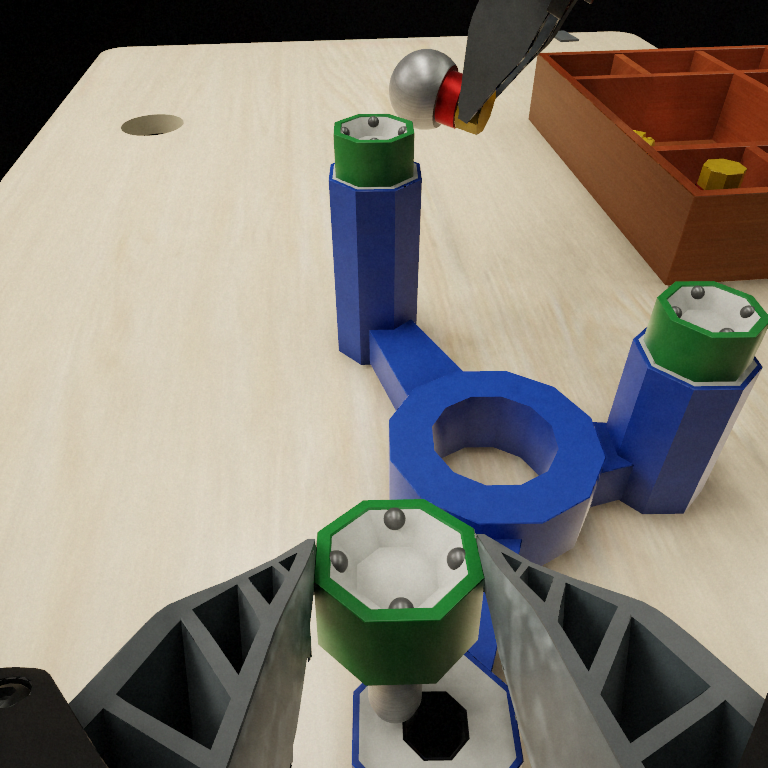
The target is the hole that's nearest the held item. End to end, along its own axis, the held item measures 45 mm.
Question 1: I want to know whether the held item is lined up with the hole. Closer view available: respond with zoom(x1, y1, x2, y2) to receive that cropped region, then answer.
zoom(240, 488, 520, 768)
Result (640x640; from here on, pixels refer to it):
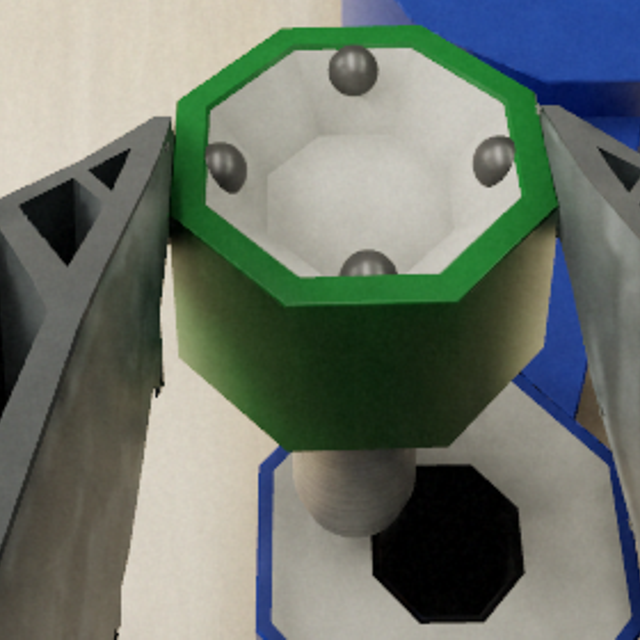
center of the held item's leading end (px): (353, 491)
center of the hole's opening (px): (446, 541)
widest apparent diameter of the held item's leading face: 110 px
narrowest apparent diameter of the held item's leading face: 102 px
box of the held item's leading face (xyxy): [298, 441, 409, 544]
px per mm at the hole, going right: 10.6
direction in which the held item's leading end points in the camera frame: [0.00, 0.86, 0.51]
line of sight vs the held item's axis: 33°
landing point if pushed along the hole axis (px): (353, 504)
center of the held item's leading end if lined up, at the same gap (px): (447, 528)

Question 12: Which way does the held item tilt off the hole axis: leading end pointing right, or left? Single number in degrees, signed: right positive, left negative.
1

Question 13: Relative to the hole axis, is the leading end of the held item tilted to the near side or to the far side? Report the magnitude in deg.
near side, 10°

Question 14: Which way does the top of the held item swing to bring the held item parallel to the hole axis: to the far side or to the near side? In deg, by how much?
near side, 10°

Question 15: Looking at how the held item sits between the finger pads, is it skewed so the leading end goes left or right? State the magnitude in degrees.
0°

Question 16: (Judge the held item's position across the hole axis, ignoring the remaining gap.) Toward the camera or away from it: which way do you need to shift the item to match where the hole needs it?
Toward

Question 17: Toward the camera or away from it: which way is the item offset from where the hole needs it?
Away
